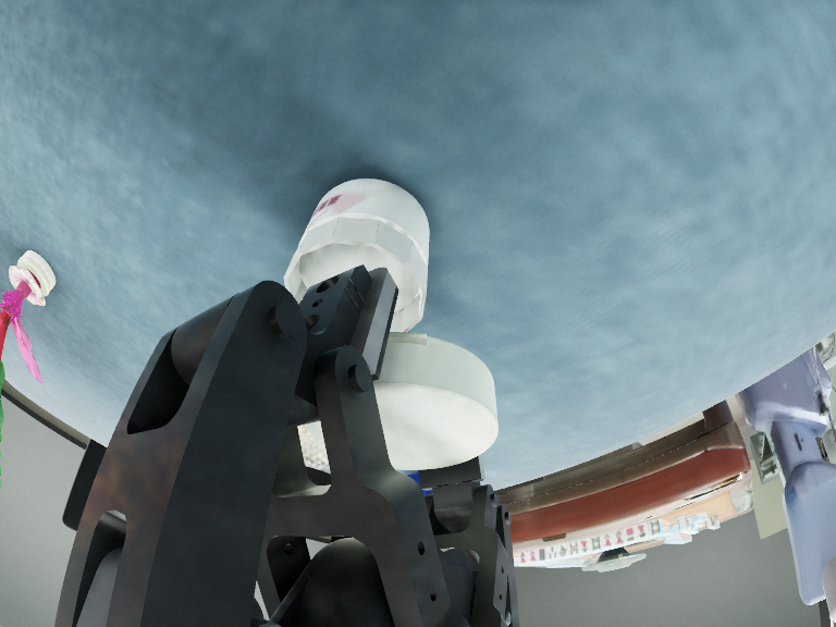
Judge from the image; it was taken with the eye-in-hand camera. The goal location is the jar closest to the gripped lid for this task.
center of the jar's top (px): [353, 298]
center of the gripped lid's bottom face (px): [403, 390]
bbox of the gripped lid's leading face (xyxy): [315, 331, 493, 429]
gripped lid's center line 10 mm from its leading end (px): [401, 419]
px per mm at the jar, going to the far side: 2.0
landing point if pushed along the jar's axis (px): [410, 308]
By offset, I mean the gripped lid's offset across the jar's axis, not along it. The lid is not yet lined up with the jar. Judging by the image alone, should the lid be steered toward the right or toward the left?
Toward the left
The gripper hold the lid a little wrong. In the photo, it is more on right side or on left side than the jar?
Right side
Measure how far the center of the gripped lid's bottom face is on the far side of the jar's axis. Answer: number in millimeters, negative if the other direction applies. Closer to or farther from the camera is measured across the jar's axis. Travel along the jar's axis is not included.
0.3
